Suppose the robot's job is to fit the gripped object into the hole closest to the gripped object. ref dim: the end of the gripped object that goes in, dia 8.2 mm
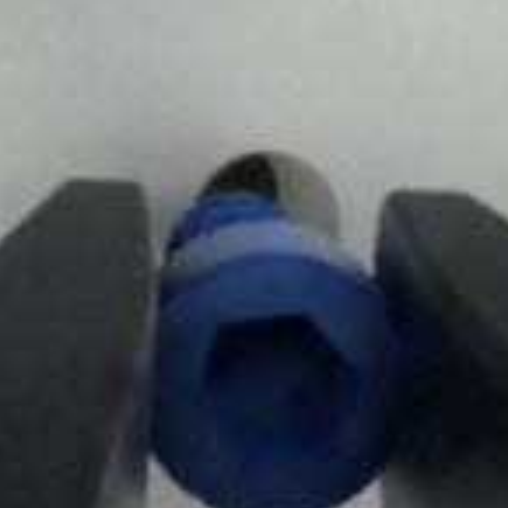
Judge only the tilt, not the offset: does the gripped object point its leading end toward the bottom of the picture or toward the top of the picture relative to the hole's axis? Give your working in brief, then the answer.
Leading end at (233, 258)
20 mm back along its center line: (263, 344)
If it were straight, that would be at (329, 323)
The difference has a component of 20.2 px toward the bottom of the picture
At about 20.09 px/mm, that's 20.2 / 20.09 = 1.0 mm
Its back end leans asin(1.0 / 20) = 3° that way, so its leading end points toward the top of the picture
Final answer: up

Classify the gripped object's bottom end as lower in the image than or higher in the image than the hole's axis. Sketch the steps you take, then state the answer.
Leading end at (233, 258), hole at (266, 227)
Gap along the axis ≈ 1.9 mm
Pushed straight in, it lands at (225, 253)
Its miss has a component of 24.6 px toward the bottom of the picture
Scale that way ≈ 16.77 px/mm
Offset = 24.6 / 16.77 = 1.5 mm
Final answer: lower

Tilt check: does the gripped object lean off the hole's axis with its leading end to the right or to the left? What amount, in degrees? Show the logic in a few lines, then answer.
Leading end at (233, 258)
20 mm back along its center line: (263, 344)
If it were straight, that would be at (329, 323)
The difference has a component of 64.1 px to the left
At about 19.6 px/mm, that's 64.1 / 19.6 = 3.3 mm
Its back end leans asin(3.3 / 20) = 9° that way, so its leading end points to the right
Final answer: right, 9°
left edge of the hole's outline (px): (192, 229)
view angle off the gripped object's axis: 13°
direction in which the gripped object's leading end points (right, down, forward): [0.01, -0.08, 1.00]
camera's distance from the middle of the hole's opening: 13.4 cm
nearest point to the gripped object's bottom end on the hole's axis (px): (274, 232)
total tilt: 10°
